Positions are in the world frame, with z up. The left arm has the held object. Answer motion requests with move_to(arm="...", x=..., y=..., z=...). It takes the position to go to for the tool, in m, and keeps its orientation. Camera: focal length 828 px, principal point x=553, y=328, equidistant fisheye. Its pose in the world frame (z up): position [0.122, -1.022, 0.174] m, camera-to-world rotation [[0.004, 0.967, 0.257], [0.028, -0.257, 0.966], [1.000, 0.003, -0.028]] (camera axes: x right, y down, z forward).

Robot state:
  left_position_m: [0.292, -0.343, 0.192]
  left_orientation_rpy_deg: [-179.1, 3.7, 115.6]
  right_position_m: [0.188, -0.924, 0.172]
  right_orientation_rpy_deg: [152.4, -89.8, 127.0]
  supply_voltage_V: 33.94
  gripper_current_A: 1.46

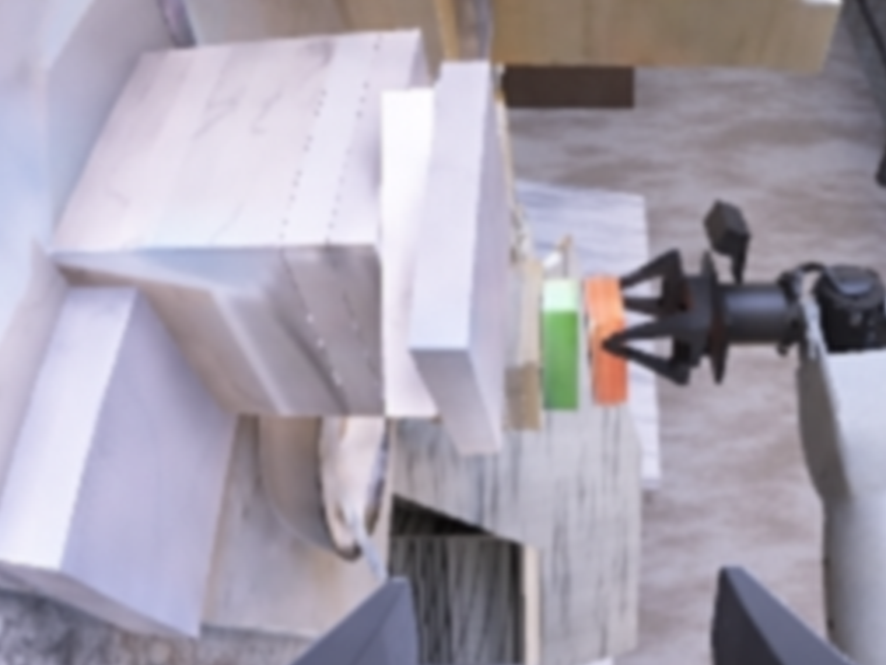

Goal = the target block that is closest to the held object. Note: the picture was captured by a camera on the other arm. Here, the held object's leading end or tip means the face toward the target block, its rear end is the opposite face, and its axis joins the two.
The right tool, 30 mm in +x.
move_to(arm="right", x=0.218, y=-0.924, z=0.172)
